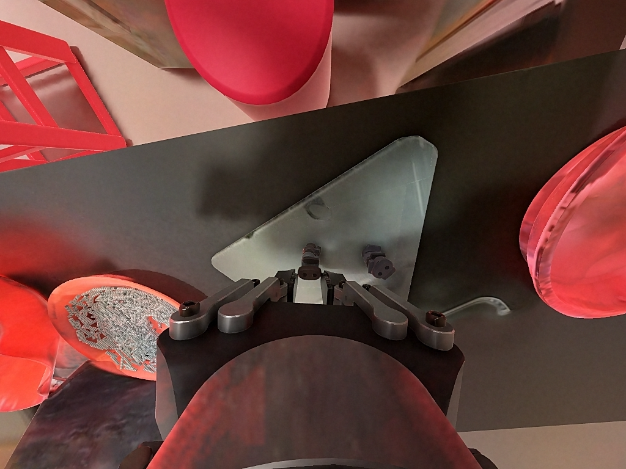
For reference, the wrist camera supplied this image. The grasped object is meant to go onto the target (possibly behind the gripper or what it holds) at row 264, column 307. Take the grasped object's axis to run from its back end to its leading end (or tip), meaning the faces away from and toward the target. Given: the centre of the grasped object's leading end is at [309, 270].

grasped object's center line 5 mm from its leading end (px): [309, 273]
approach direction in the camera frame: [0.01, -0.40, 0.91]
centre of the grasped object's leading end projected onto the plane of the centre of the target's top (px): [309, 264]
